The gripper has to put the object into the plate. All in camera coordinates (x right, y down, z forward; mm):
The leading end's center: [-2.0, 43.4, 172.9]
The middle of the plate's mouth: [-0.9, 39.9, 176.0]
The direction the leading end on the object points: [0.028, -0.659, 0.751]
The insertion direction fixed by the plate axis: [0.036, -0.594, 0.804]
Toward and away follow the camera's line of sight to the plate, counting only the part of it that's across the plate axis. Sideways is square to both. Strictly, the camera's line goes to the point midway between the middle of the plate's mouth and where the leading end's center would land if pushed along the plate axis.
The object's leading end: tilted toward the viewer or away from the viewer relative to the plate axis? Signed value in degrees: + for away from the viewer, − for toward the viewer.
-5
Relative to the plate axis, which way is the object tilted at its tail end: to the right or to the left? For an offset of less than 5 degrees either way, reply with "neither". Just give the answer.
neither
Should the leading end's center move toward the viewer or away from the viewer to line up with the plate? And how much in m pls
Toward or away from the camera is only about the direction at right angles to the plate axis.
0.0010 m toward
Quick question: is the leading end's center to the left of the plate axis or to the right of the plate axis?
left
